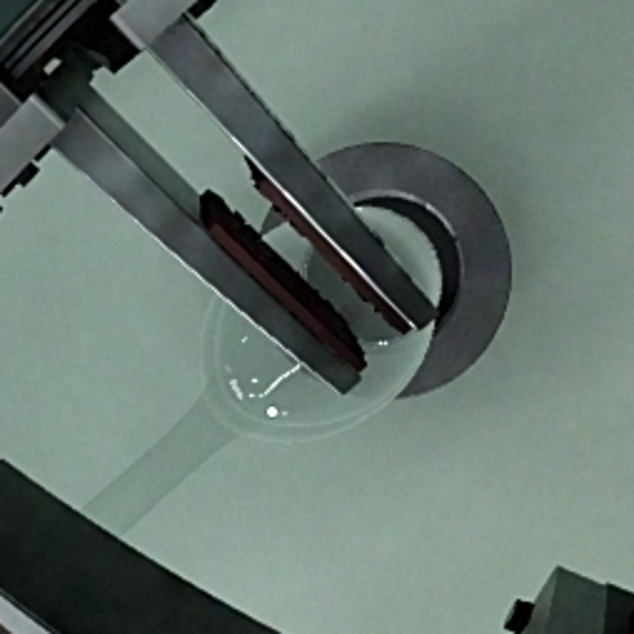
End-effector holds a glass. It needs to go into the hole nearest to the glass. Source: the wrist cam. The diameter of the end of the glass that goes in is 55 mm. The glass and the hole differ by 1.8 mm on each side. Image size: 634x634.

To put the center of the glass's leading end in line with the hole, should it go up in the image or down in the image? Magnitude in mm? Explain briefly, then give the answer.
Leading end at [370, 277], hole at [381, 272]
Gap along the axis ≈ 8.0 mm
Pushed straight in, it lands at [372, 277]
Its miss has a component of 4.8 px down in the image
Scale that way ≈ 2.84 px/mm
Offset = 4.8 / 2.84 = 1.7 mm
So: Up, 1.7 mm
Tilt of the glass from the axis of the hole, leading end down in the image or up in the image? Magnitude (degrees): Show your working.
Leading end at [370, 277]
50 mm back along its center line: [324, 320]
If it were straight, that would be at [355, 283]
The difference has a component of 37.3 px down in the image
At about 3.63 px/mm, that's 37.3 / 3.63 = 10.3 mm
Its rear end leans asin(10.3 / 50) = 12° that way, so its leading end points up in the image
So: Up, 12 deg
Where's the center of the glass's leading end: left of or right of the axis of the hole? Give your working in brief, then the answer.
Leading end at [370, 277], hole at [381, 272]
Gap along the axis ≈ 8.0 mm
Pushed straight in, it lands at [372, 277]
Its miss has a component of 8.4 px left
Scale that way ≈ 2.83 px/mm
Offset = 8.4 / 2.83 = 3.0 mm
So: Left
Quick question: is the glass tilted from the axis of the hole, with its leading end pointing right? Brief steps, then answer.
Leading end at [370, 277]
50 mm back along its center line: [324, 320]
If it were straight, that would be at [355, 283]
The difference has a component of 32.8 px left
At about 3.62 px/mm, that's 32.8 / 3.62 = 9.1 mm
Its rear end leans asin(9.1 / 50) = 10° that way, so its leading end points right
So: Yes
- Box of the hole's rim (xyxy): [298, 189, 464, 355]
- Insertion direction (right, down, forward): [0.09, 0.02, 1.00]
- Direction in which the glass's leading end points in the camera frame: [0.27, -0.18, 0.95]
